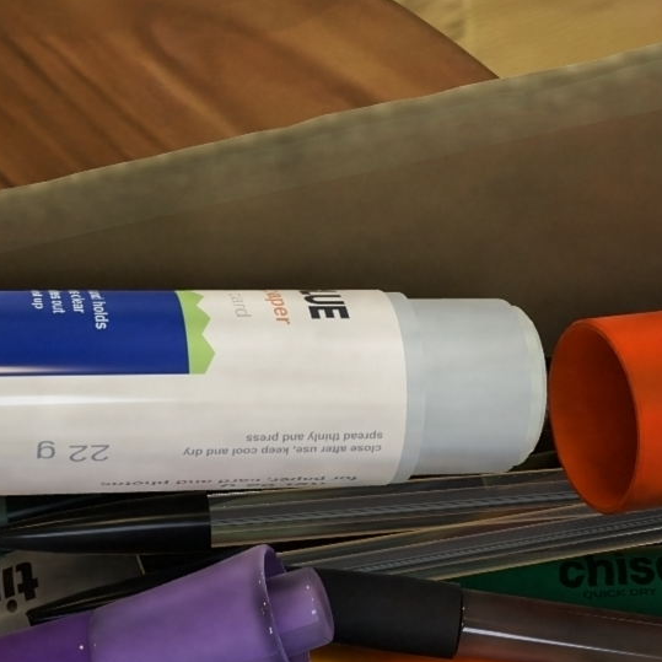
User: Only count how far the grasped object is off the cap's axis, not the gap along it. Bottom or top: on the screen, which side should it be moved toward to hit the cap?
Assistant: bottom

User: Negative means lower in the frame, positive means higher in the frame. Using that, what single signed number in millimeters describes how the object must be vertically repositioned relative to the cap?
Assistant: -5.5 mm

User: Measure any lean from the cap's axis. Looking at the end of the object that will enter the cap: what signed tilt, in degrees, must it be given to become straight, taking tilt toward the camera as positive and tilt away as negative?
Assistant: -4°

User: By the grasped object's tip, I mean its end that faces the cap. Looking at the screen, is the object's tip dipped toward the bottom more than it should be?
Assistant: Yes

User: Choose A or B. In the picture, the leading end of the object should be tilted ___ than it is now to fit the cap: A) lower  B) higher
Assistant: B

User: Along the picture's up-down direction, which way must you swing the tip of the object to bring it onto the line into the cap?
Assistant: Upward

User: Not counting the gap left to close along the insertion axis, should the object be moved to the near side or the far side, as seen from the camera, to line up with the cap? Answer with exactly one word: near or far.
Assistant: near
